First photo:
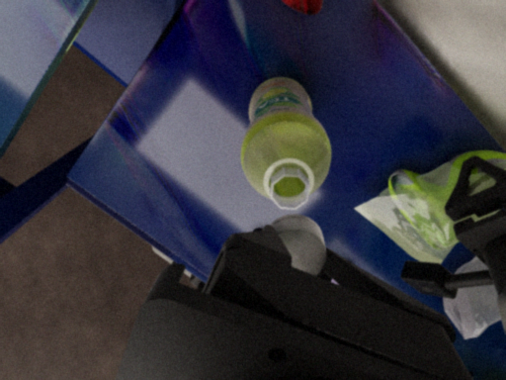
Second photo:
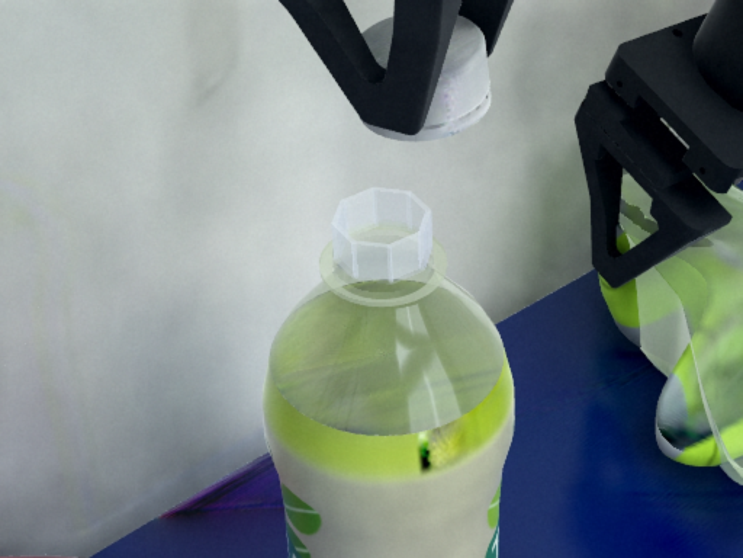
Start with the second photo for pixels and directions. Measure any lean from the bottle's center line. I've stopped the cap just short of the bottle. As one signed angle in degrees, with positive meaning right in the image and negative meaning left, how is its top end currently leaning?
-4°
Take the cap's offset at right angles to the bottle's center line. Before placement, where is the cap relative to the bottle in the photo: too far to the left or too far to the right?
It's too far to the right.
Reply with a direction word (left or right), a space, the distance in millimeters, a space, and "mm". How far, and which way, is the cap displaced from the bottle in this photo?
right 11 mm
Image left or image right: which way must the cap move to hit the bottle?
Image left
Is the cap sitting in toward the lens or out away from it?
in
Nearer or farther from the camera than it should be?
nearer
